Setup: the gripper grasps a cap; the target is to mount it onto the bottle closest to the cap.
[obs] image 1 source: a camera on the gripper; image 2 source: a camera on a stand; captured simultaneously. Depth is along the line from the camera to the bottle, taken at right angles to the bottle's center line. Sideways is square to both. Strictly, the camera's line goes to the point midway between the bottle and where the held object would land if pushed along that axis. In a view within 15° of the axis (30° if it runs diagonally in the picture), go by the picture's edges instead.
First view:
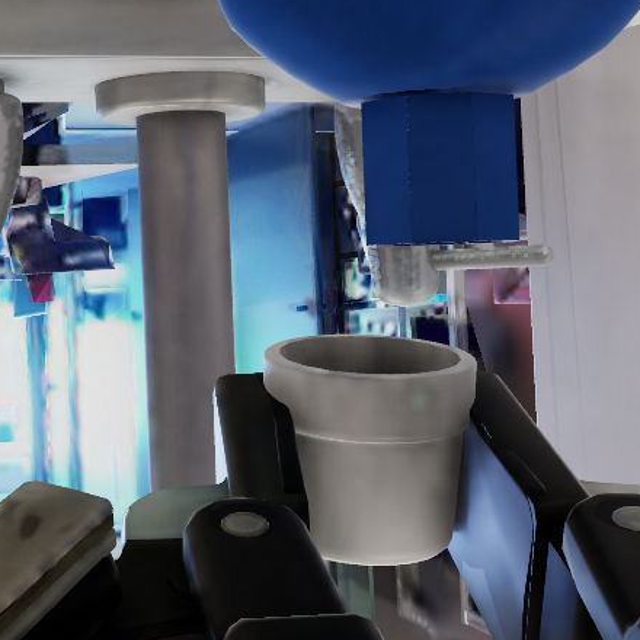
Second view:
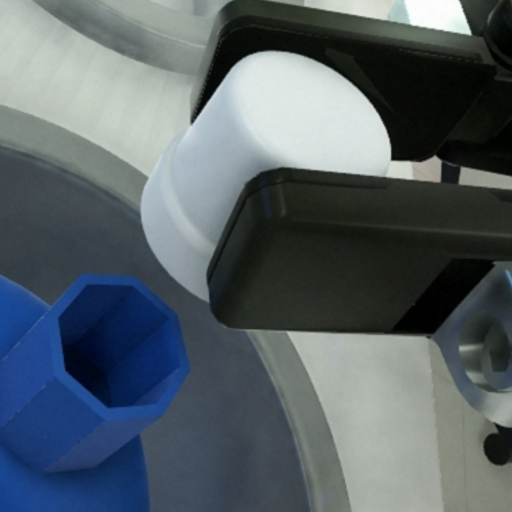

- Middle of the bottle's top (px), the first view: [440, 244]
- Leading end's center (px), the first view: [368, 353]
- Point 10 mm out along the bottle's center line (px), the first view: [444, 322]
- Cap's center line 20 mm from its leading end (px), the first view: [363, 513]
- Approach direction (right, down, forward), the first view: [-0.04, -1.00, 0.04]
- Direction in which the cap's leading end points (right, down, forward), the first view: [0.01, -0.99, -0.12]
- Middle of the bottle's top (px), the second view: [121, 342]
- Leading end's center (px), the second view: [231, 228]
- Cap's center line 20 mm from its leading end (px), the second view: [302, 129]
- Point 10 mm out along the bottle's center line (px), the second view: [162, 306]
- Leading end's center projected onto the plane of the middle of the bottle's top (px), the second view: [179, 276]
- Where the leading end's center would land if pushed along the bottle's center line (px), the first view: [363, 245]

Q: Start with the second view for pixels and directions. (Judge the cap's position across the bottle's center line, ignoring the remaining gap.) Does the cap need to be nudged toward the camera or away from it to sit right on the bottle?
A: Toward it

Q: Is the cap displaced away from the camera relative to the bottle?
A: Yes

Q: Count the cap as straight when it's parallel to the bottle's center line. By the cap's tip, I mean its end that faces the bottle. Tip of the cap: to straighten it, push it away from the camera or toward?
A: Toward

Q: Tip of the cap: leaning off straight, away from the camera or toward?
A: Away

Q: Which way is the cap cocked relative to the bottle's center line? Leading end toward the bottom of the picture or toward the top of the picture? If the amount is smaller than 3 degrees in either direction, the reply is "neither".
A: Down
